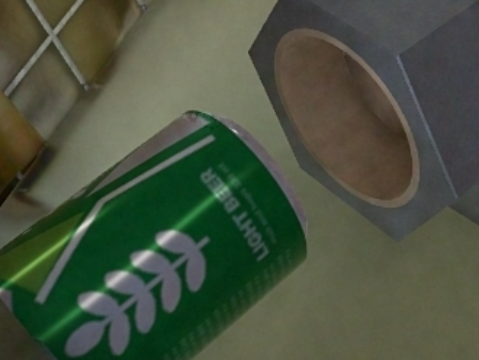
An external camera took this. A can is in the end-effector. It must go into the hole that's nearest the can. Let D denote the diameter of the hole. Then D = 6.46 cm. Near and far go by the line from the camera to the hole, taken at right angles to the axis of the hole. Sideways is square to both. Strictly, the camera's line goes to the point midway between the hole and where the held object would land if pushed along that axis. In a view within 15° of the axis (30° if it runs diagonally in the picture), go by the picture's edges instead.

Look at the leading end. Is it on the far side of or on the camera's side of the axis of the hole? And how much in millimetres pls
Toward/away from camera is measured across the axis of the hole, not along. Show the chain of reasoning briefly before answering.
Leading end at (257, 175), hole at (342, 119)
Gap along the axis ≈ 35.4 mm
Pushed straight in, it lands at (333, 122)
Its miss has a component of 9.2 px away from the camera
Scale that way ≈ 1.39 px/mm
Offset = 9.2 / 1.39 = 6.6 mm
Final answer: 6.6 mm to the far side
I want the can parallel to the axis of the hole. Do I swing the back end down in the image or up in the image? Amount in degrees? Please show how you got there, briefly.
Leading end at (257, 175)
50 mm back along its center line: (138, 271)
If it were straight, that would be at (136, 261)
The difference has a component of 9.2 px down in the image
At about 3.24 px/mm, that's 9.2 / 3.24 = 2.8 mm
Its back end leans asin(2.8 / 50) = 3° that way, so its leading end points up in the image
Final answer: 3° up
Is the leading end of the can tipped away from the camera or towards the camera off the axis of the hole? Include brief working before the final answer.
Leading end at (257, 175)
50 mm back along its center line: (138, 271)
If it were straight, that would be at (136, 261)
The difference has a component of 4.1 px away from the camera
At about 0.88 px/mm, that's 4.1 / 0.88 = 4.7 mm
Its back end leans asin(4.7 / 50) = 5° that way, so its leading end points towards the camera
Final answer: Towards
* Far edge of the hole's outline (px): (307, 143)
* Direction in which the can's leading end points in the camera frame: [0.74, -0.53, 0.41]
